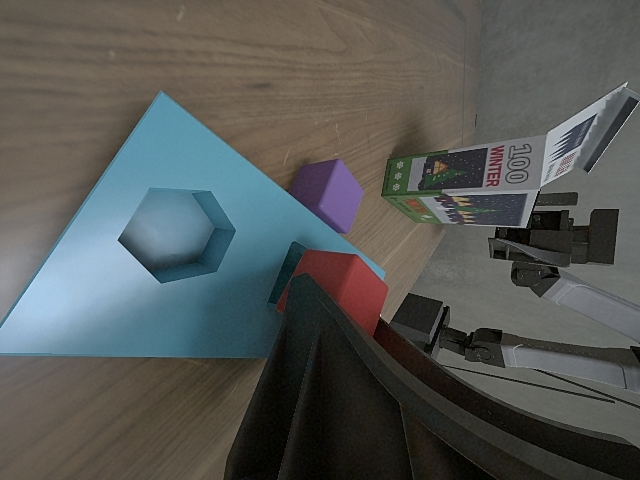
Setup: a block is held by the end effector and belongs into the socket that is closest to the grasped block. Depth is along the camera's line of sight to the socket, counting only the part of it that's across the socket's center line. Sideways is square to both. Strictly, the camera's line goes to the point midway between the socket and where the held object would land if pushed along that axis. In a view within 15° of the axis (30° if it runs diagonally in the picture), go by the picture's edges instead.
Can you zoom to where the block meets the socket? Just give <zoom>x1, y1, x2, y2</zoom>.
<zoom>240, 230, 400, 390</zoom>
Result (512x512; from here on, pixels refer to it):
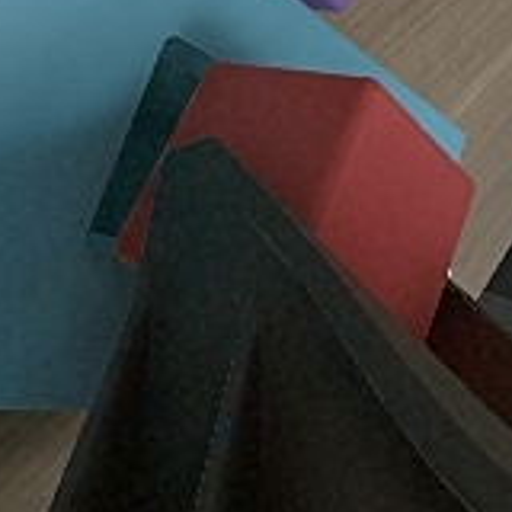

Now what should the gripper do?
Swing the block's tail end 5 degrees further from the camera, pivoting on its leading end. Turn it 9 degrees anticlockwise, as seen from its tail end. Shift the block 3 mm toward the top of the picture and 6 mm nearer to the camera. Then guide it straight in.

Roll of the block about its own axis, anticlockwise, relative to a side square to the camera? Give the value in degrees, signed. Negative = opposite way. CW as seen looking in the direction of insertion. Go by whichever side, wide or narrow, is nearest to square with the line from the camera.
-12

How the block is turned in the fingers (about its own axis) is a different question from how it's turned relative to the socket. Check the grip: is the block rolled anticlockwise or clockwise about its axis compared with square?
Clockwise
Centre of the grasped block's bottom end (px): (226, 193)
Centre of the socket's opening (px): (199, 165)
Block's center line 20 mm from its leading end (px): (298, 215)
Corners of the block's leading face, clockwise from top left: (208, 56), (318, 149), (243, 320), (105, 251)
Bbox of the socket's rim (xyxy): [80, 31, 289, 282]
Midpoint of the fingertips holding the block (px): (268, 179)
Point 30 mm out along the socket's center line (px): (316, 205)
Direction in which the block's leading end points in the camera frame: [-0.69, -0.04, 0.72]
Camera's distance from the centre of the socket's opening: 14.4 cm
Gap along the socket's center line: 5 mm
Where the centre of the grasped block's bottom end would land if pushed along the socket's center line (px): (211, 187)
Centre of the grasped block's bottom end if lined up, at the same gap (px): (215, 171)
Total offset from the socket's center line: 6 mm
